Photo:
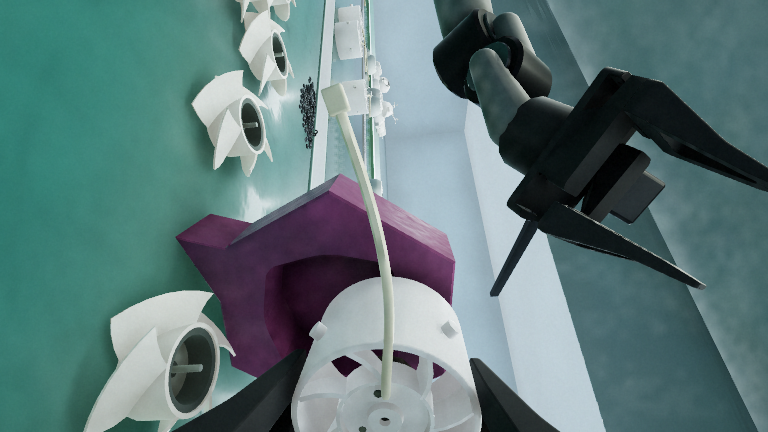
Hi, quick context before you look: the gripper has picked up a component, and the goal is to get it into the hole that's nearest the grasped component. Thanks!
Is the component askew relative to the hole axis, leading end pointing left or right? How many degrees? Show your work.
Leading end at (389,340)
30 mm back along its center line: (385,411)
If it were straight, that would be at (387,415)
The difference has a component of 2.3 px left
At about 3.69 px/mm, that's 2.3 / 3.69 = 0.6 mm
Its back end leans asin(0.6 / 30) = 1° that way, so its leading end points right
Answer: 1° right

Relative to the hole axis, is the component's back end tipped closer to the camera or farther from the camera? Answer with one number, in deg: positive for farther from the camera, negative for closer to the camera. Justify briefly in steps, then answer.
If it were straight, the component would be seen about 40° from end-on
It's seen about 38° from end-on
Its back end leans 40 - 38 = 2° closer to the camera, so its leading end points farther from the camera
Answer: -2
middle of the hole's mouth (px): (334,319)
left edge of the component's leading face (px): (319,328)
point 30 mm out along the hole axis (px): (316,384)
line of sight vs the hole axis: 38°
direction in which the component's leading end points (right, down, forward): [0.06, -0.31, 0.95]
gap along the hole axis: 5.4 mm
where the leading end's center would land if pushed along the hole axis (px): (390,330)
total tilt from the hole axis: 2°
